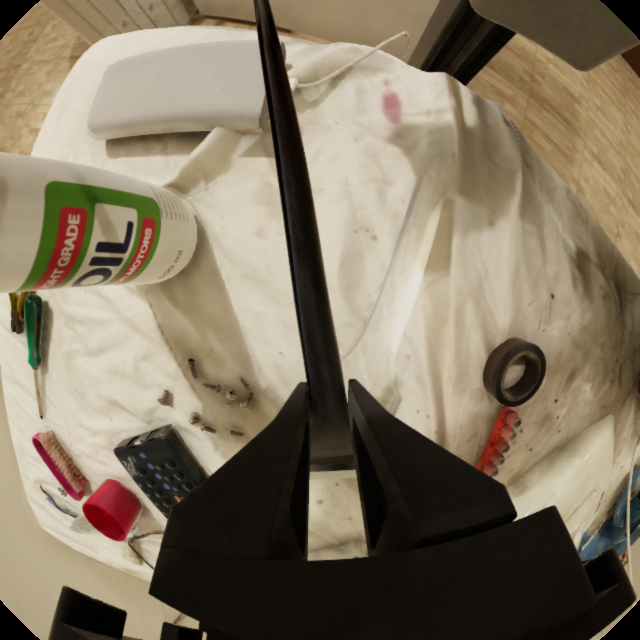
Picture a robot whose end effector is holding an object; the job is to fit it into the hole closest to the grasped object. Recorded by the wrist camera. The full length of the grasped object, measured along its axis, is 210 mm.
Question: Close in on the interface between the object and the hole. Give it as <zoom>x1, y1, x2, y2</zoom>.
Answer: <zoom>180, 250, 430, 500</zoom>
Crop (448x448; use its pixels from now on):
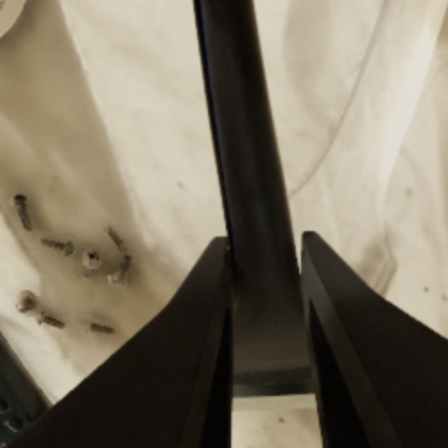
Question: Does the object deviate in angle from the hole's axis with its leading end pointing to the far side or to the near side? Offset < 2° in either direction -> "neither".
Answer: neither
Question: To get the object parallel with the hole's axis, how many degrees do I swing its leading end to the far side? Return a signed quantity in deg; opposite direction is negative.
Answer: -1
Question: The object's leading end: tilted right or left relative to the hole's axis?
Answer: right
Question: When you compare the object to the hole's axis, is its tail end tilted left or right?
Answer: left
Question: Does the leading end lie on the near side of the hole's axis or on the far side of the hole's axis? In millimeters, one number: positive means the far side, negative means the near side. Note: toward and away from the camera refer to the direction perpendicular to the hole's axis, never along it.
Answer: -2.5
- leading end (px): (286, 379)
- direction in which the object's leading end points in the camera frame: [0.11, 0.68, 0.72]
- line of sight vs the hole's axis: 17°
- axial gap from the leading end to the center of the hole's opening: 1.5 mm
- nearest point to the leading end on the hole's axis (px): (306, 375)
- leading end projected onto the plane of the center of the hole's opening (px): (286, 380)
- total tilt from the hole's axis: 4°
